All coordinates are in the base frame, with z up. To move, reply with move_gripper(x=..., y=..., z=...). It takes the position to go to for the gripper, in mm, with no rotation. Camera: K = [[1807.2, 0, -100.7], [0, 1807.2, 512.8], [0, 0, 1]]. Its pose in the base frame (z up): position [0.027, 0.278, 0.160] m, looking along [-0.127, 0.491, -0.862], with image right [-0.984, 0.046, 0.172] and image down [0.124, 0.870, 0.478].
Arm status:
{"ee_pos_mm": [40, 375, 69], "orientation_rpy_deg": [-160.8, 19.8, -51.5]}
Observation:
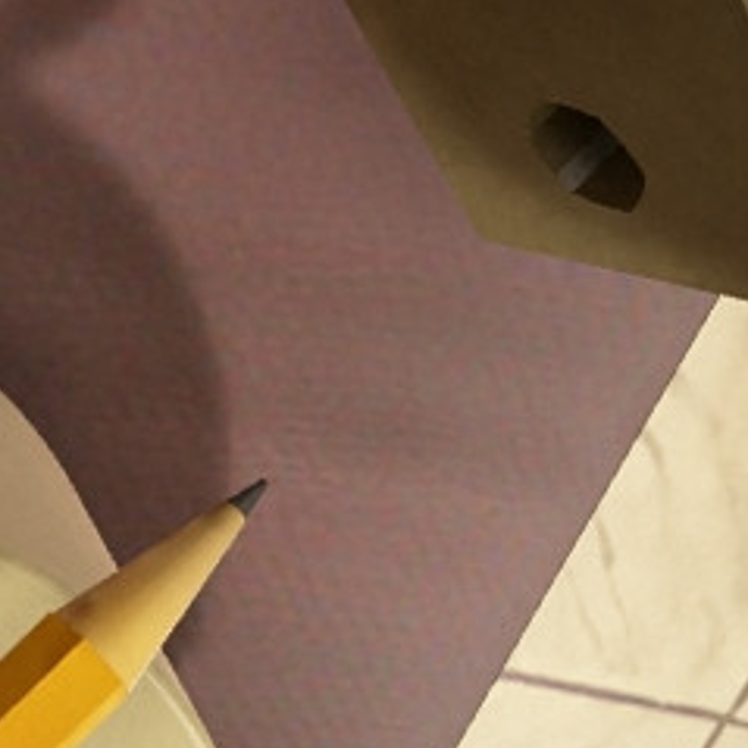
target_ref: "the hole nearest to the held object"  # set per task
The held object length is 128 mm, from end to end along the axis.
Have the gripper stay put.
move_gripper(x=40, y=375, z=69)
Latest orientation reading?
[-160.8, 19.8, -51.5]
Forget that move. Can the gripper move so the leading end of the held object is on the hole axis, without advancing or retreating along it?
move_gripper(x=39, y=378, z=66)
